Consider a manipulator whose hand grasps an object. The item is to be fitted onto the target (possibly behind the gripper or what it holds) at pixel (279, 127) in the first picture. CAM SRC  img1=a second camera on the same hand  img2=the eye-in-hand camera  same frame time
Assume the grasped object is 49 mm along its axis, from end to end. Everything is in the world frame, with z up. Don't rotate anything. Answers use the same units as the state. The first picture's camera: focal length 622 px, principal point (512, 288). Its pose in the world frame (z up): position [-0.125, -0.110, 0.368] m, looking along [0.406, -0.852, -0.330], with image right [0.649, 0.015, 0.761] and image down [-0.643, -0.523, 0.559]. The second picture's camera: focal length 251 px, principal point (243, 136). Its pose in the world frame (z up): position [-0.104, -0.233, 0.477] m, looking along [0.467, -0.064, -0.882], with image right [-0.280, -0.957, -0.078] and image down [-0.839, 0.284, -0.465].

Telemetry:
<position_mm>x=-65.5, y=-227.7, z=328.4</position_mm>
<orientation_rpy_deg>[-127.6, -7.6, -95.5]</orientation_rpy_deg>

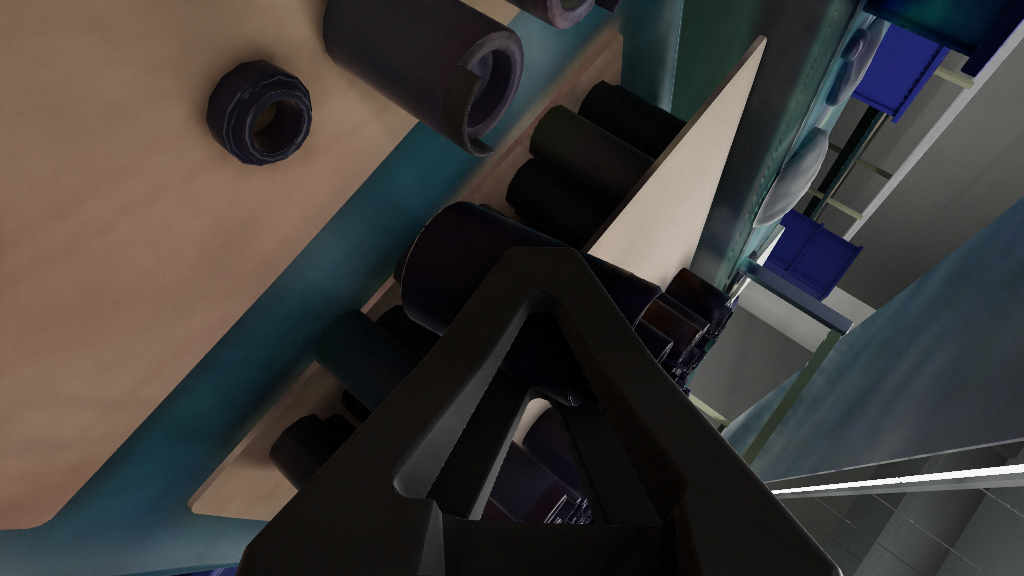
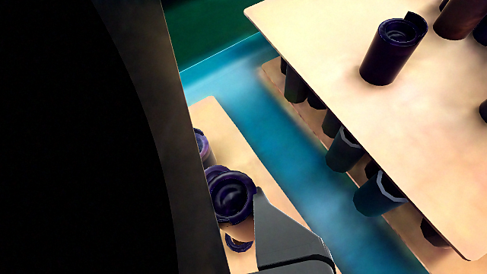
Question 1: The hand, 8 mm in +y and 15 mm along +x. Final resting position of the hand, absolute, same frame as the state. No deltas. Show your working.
Now at x=-65.5, y=-227.7, z=328.4
Move by x=15.0, y=8.0, z=0.0
x: -65.5 + 15.0 = -50.5
y: -227.7 + 8.0 = -219.7
z: 328.4 + 0.0 = 328.4
So: x=-50.5, y=-219.7, z=328.4
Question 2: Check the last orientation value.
[-127.6, -7.6, -95.5]
